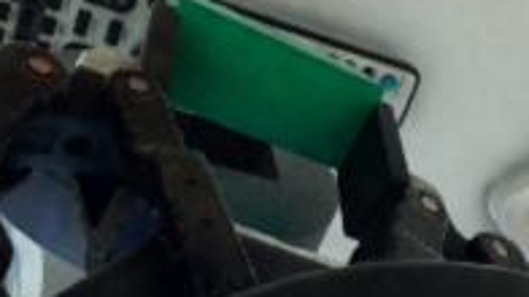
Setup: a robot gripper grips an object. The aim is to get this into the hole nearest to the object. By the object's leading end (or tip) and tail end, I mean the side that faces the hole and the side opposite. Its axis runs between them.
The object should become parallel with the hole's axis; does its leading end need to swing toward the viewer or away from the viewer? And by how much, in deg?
Away, 10°

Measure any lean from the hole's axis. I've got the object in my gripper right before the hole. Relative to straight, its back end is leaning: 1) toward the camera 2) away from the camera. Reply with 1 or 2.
2

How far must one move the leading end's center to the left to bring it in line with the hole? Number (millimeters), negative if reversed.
16.1

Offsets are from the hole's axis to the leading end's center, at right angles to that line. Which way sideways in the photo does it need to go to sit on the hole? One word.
left

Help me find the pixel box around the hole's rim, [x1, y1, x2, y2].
[62, 79, 281, 183]

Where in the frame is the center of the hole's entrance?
[176, 129]

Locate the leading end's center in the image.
[238, 122]

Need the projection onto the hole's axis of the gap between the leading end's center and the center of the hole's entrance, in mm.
13.3 mm

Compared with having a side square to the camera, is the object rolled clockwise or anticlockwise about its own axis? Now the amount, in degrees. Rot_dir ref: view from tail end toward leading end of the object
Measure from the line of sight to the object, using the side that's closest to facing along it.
Anticlockwise, 14°

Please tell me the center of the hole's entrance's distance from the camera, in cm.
21.5 cm

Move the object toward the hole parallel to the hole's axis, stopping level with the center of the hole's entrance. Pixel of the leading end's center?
[222, 161]

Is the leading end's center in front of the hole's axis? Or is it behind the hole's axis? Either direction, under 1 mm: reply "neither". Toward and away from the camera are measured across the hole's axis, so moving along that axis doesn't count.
In front

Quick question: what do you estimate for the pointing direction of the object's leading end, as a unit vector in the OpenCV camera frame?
[-0.43, 0.88, 0.21]

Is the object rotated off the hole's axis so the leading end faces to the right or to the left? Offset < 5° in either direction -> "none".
none
